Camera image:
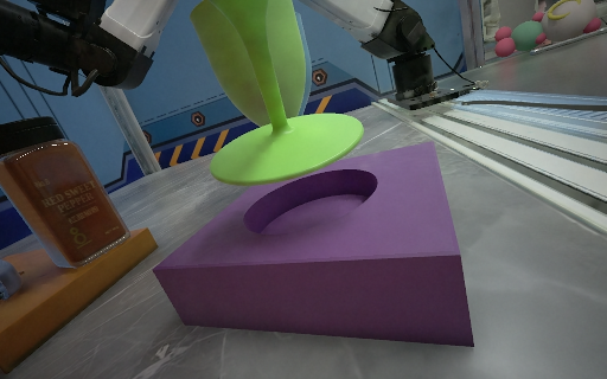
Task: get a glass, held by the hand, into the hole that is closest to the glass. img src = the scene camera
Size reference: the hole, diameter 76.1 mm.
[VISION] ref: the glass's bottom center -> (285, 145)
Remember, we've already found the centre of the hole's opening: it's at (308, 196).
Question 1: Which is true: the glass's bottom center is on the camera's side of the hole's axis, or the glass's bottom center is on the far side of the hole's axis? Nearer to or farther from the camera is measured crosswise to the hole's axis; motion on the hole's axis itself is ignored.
Camera's side
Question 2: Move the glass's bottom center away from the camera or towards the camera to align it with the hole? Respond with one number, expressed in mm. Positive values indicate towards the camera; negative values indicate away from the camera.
-9.3
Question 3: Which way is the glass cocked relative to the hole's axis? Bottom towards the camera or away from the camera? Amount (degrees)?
Away, 11°
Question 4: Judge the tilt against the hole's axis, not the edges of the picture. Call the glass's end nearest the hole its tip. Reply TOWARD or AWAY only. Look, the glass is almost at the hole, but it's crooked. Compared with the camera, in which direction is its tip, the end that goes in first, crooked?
AWAY
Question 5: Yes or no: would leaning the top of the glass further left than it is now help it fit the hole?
yes
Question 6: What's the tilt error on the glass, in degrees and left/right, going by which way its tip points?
3° left
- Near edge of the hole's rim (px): (318, 225)
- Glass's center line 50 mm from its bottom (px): (252, 30)
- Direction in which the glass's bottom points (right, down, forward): [0.23, 0.84, 0.49]
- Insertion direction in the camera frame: [0.30, 0.90, 0.32]
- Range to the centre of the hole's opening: 15.7 cm
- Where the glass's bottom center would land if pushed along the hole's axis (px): (305, 203)
